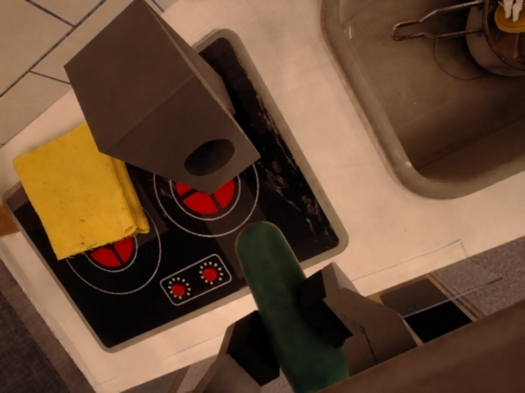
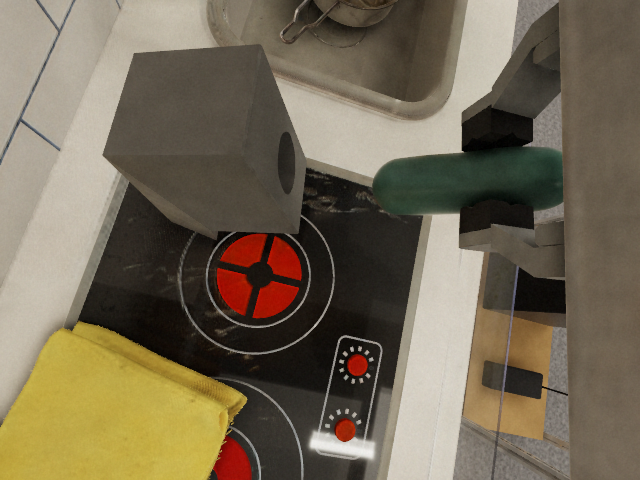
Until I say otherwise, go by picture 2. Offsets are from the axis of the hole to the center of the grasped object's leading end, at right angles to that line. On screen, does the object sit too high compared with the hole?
No
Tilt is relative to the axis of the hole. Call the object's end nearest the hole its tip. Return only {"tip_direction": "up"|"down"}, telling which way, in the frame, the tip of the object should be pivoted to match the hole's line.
{"tip_direction": "up"}
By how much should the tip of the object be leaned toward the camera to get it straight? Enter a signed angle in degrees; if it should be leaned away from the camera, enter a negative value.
13°
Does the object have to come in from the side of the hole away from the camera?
Yes
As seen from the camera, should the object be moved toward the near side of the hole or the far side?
near
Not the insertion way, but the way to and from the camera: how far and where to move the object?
10.8 mm closer to the camera
